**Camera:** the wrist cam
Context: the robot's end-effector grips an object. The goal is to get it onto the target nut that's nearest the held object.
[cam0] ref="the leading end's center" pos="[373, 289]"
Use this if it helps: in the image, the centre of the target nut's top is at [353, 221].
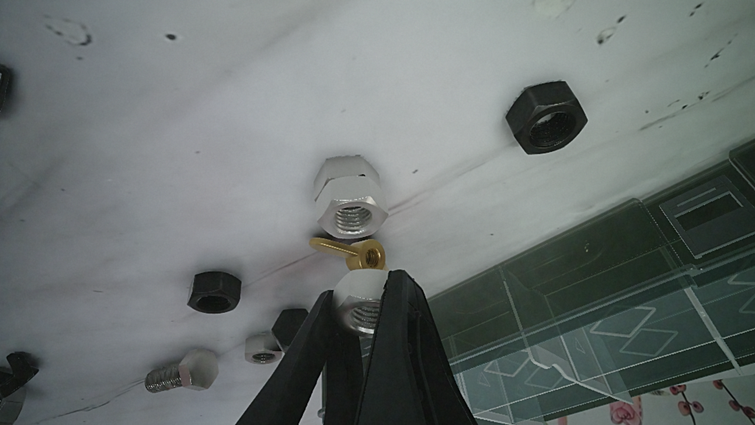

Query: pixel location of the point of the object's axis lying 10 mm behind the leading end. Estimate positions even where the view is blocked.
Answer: [371, 315]

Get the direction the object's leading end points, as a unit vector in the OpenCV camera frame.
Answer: [0.06, -0.71, 0.70]

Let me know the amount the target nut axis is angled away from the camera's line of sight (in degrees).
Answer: 53 degrees

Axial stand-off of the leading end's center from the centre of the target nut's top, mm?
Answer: 26.6 mm

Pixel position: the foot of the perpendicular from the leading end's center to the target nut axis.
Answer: [361, 285]

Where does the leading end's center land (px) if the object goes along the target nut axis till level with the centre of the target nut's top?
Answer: [364, 226]

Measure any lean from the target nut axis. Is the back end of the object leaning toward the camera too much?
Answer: Yes

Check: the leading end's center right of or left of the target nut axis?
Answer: right

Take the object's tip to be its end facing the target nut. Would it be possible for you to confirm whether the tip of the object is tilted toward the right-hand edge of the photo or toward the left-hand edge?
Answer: It is tilted toward the right-hand edge.

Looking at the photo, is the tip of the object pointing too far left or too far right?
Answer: It's pointing too far right.

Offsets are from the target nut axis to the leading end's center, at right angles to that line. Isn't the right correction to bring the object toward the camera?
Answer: Yes
